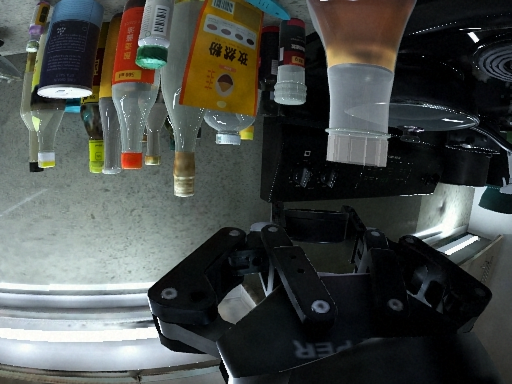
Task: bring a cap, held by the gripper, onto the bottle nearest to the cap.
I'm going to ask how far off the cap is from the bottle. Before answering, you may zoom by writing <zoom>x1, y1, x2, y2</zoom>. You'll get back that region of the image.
<zoom>240, 70, 450, 280</zoom>
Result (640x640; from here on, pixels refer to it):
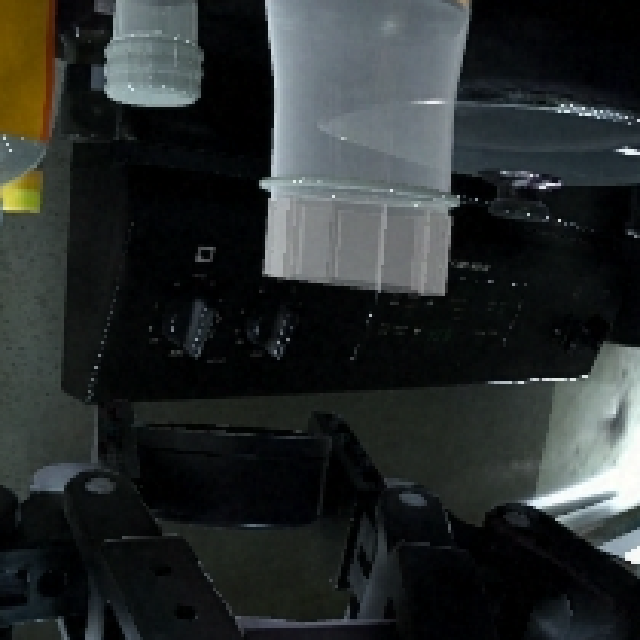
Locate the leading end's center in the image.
(229, 428)
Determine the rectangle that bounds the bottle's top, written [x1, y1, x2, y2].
[264, 273, 444, 295]
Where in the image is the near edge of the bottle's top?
(361, 288)
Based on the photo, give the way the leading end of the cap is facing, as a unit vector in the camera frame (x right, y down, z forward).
[0.06, -1.00, 0.01]
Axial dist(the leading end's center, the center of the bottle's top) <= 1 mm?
No
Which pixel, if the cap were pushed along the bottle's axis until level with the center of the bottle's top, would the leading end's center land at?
(244, 271)
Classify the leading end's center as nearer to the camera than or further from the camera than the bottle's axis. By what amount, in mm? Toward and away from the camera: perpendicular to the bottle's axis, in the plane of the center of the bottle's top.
Unclear from this view: probably between 4.0 mm nearer and 27.0 mm further. A closer look or another angle would help.
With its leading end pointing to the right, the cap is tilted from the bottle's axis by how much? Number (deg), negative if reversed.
-3
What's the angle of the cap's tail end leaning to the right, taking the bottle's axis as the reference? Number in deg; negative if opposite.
3
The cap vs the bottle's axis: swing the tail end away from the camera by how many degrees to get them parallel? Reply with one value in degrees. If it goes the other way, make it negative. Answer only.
11
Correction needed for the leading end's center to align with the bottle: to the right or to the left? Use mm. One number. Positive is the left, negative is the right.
-21.6
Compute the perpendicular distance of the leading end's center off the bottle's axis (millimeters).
21.6 mm
